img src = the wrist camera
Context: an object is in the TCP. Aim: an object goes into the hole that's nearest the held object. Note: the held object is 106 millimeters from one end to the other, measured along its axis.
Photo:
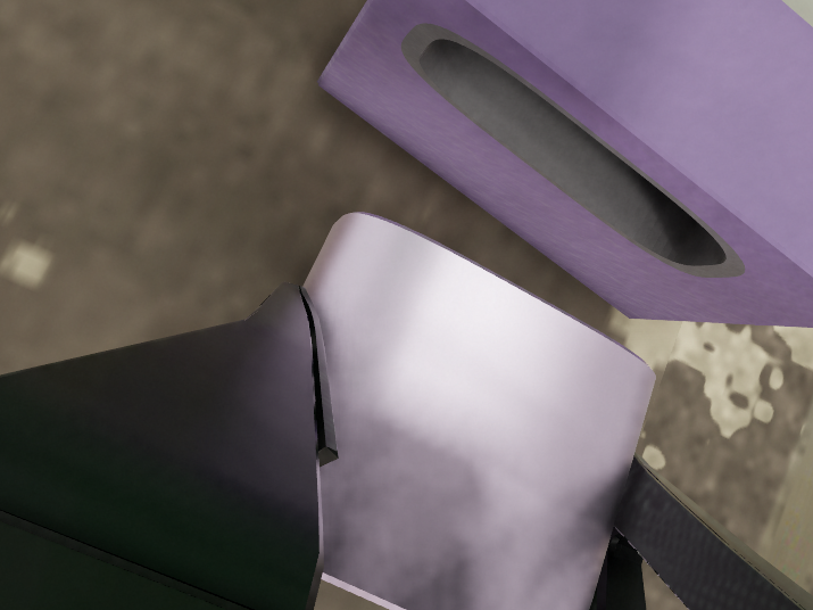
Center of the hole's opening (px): (570, 160)
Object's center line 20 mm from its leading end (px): (450, 421)
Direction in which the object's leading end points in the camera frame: [0.37, -0.83, 0.42]
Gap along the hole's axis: 24 mm
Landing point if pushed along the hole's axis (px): (578, 170)
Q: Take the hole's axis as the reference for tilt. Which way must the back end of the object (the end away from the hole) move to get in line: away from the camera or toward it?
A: Away from the camera
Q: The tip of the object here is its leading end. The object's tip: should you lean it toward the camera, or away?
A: toward
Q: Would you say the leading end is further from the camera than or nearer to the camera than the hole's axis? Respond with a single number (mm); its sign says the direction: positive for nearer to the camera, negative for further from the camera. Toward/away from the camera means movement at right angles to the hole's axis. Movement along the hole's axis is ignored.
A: -2
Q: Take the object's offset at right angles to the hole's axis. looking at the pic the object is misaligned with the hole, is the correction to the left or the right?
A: to the left
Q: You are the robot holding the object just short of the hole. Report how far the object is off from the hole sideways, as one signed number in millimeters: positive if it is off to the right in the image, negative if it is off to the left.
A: +2 mm
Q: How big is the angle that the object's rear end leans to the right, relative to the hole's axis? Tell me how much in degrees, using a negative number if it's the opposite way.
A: 10
